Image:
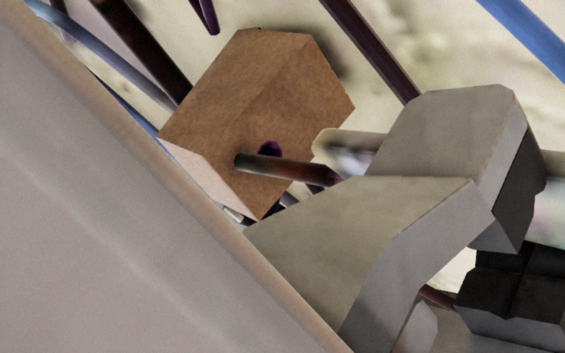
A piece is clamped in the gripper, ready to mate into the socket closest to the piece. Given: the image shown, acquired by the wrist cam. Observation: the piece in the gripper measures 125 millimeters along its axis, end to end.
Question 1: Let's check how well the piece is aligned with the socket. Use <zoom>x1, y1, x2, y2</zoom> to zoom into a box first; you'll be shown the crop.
<zoom>160, 90, 310, 240</zoom>
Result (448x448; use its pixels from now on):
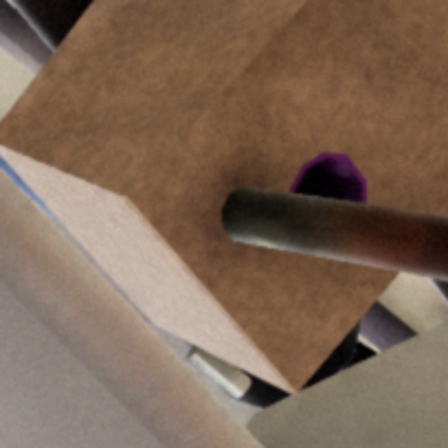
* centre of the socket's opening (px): (328, 199)
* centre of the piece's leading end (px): (243, 213)
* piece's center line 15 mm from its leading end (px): (341, 233)
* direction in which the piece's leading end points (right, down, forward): [-0.60, -0.13, 0.79]
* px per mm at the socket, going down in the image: 10.6
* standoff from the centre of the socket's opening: 1 mm
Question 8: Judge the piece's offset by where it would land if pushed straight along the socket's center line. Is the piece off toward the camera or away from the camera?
toward the camera
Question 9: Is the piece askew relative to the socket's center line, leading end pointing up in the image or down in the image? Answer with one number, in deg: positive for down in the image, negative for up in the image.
6
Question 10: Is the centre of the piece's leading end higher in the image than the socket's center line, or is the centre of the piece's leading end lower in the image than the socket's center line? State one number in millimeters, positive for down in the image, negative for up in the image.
4
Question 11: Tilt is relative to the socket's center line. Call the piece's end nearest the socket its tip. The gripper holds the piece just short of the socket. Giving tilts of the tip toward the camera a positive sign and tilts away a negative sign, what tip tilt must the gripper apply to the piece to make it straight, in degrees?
+2°
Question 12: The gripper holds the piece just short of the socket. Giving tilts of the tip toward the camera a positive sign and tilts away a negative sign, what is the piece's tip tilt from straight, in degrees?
-2°
